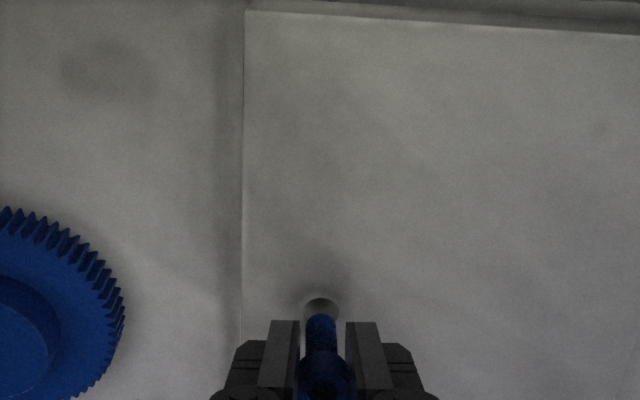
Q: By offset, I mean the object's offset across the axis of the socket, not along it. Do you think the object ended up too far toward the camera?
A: No
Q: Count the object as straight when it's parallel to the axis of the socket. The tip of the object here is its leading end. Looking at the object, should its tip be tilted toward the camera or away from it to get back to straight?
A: toward
